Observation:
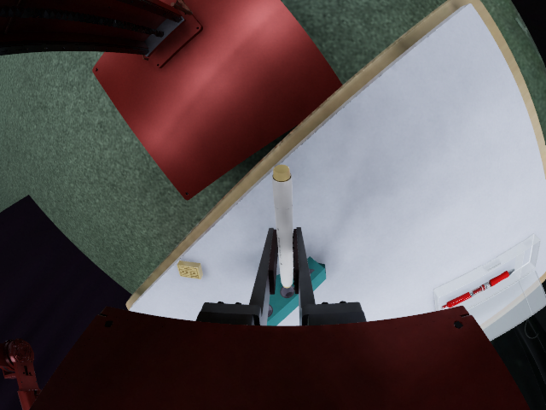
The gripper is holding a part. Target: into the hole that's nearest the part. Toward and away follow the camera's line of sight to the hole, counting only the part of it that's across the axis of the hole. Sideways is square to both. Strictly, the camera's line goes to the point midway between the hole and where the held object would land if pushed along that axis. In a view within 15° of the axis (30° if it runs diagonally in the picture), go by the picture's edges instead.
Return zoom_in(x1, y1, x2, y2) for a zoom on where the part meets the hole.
zoom_in(240, 220, 340, 320)
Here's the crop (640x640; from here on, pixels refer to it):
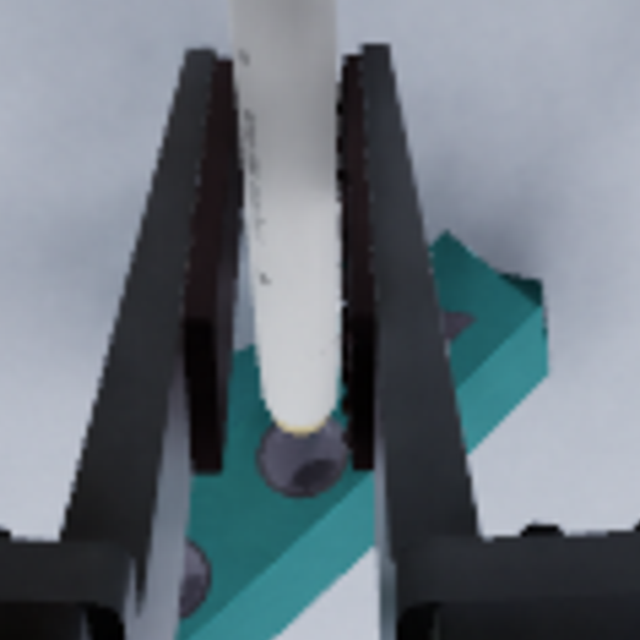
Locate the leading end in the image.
(301, 408)
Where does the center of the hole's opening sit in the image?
(302, 454)
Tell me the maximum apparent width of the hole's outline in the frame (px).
81 px
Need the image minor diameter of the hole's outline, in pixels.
73 px
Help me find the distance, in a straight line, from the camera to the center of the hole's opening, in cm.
26.7 cm
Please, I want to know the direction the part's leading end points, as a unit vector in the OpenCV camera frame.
[0.07, 0.70, 0.71]
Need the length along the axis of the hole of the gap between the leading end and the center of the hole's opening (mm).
11.4 mm
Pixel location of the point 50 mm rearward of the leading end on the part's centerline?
(293, 243)
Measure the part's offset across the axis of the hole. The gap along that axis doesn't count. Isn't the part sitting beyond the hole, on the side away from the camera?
Yes
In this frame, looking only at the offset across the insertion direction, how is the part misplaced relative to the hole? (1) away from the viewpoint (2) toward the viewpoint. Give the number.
1
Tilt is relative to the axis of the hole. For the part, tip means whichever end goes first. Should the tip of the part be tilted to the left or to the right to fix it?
The tip should be tilted to the right.
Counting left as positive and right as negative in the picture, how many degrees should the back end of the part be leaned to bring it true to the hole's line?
10.2°
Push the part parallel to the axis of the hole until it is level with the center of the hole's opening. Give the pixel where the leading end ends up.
(313, 434)
